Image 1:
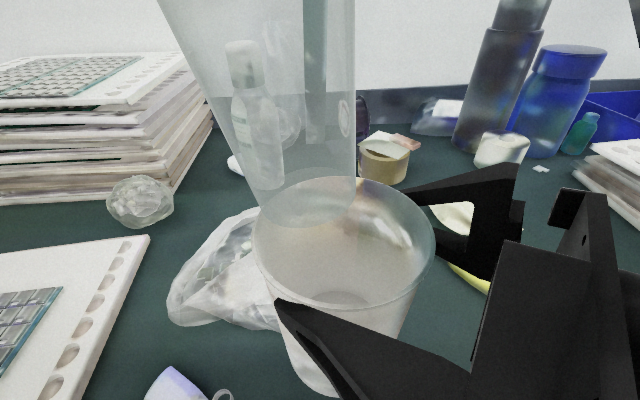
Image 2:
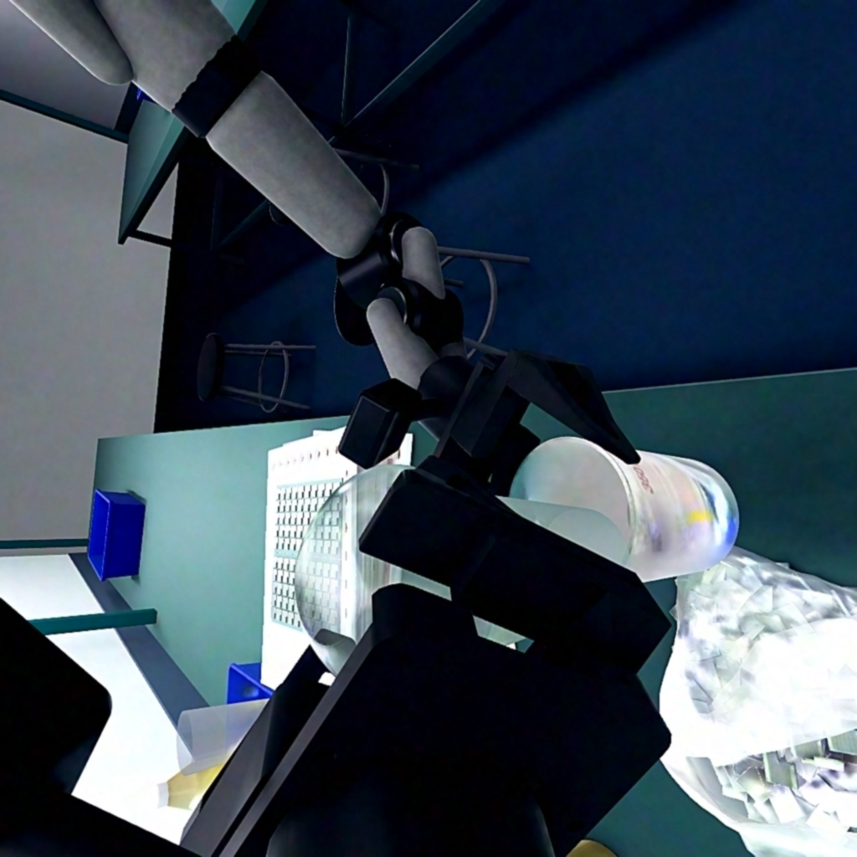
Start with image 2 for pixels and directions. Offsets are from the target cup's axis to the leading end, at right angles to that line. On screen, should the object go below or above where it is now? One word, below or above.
above
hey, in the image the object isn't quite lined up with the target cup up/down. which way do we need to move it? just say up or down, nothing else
up
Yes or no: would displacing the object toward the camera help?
No
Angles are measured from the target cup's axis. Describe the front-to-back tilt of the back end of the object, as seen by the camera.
Leaning toward the camera
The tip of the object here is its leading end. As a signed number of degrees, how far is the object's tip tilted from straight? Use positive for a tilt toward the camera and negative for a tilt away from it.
-7°
